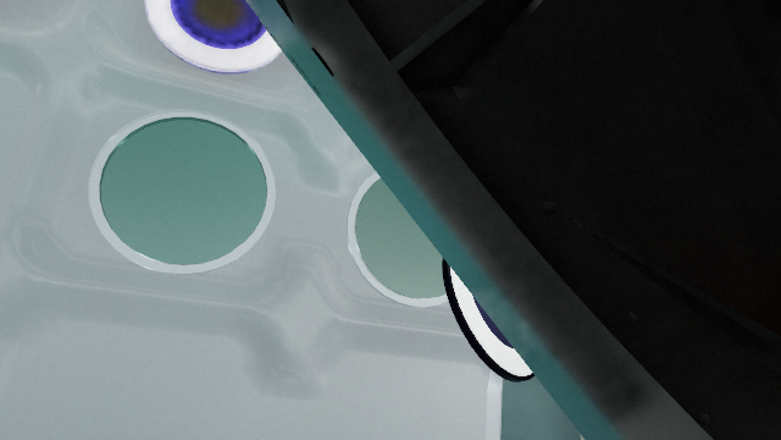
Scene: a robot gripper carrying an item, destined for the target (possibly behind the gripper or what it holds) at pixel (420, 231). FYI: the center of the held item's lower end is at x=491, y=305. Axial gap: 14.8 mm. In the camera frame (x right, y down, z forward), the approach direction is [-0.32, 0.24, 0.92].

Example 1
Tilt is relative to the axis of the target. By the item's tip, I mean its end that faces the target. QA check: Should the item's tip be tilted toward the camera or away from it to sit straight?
The tip should be tilted 34.2° away from the camera.
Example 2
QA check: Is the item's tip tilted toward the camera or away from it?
The tip is tilted 34.2° toward the camera.
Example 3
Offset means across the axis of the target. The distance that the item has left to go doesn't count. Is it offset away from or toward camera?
Away
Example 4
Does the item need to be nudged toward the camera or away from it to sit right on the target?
Toward it
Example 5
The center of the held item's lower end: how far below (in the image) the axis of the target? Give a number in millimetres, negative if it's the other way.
27.3
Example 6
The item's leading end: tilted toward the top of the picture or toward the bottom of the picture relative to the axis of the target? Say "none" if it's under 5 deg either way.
Down
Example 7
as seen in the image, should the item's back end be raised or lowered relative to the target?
it should be lowered.
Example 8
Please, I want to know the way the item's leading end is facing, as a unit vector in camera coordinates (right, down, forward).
[-0.71, 0.47, 0.52]
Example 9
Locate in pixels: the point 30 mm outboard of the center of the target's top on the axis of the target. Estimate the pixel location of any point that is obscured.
x=465, y=205
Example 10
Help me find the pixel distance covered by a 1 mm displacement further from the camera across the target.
2.9
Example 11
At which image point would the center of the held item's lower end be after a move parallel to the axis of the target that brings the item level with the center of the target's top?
x=466, y=308
